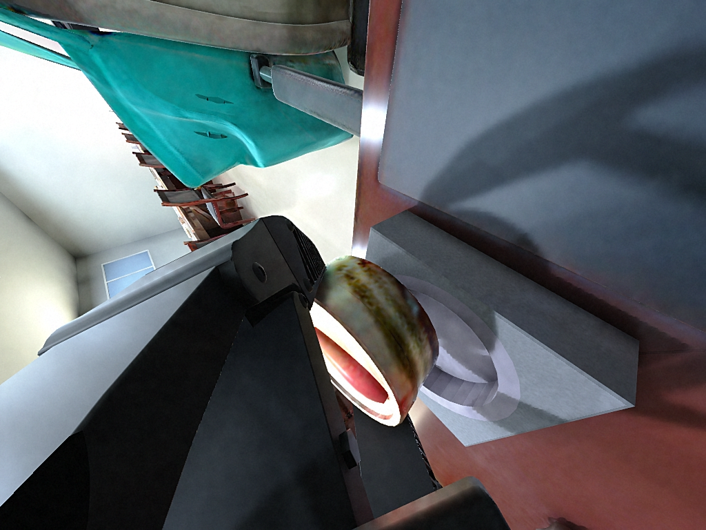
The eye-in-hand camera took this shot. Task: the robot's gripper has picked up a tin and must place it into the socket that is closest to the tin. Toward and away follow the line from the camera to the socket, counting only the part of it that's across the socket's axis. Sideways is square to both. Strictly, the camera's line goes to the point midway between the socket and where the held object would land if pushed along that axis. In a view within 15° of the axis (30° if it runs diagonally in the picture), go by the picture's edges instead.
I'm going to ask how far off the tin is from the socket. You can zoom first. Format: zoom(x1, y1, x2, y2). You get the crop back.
zoom(280, 90, 680, 490)
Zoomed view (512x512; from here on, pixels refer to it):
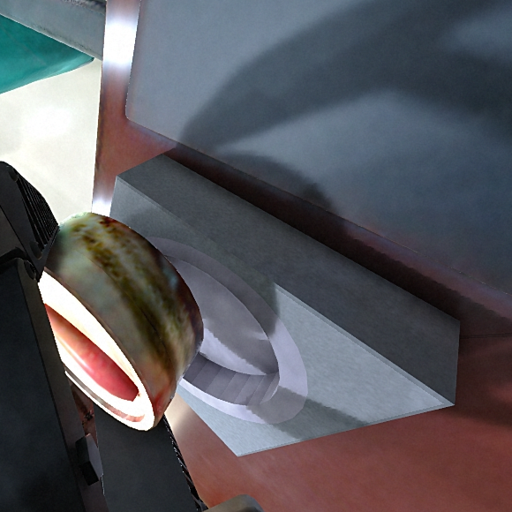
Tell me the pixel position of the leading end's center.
[119, 287]
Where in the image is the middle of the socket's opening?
[182, 328]
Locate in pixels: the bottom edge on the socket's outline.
[254, 405]
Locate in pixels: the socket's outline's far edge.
[151, 348]
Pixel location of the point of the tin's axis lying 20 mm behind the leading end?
[88, 319]
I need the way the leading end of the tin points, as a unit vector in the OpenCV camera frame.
[0.67, -0.50, 0.55]
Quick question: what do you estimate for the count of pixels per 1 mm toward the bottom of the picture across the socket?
2.4
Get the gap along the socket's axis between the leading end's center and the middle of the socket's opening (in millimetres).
16 mm
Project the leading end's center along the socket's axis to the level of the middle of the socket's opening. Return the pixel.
[143, 268]
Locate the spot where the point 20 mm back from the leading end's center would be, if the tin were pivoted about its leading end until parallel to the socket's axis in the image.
[85, 315]
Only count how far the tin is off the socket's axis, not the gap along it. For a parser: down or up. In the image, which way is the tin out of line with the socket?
up
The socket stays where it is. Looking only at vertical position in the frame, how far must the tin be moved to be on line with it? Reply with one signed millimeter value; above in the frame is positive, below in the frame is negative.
-31 mm
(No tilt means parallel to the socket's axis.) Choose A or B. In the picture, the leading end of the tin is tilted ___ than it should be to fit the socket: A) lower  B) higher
B
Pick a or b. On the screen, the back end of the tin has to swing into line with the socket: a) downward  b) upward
b
